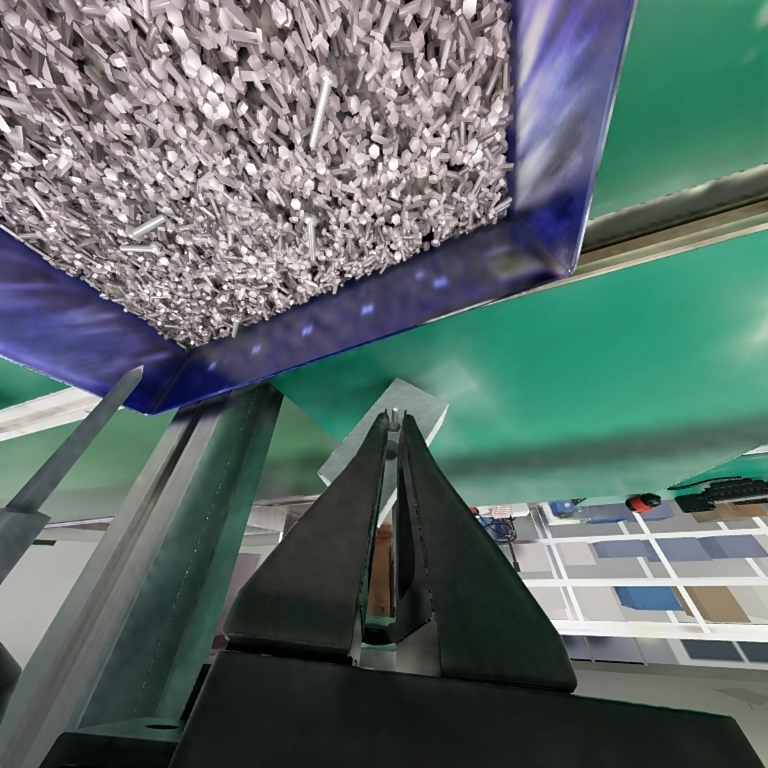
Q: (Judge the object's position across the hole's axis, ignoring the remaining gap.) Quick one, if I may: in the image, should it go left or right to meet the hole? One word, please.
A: left
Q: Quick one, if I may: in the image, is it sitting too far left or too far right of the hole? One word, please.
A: right
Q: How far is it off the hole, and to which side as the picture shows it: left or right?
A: 2.4 mm to the right
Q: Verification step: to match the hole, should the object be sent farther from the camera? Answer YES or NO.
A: NO
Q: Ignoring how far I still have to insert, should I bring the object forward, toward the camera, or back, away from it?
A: I should bring it forward.
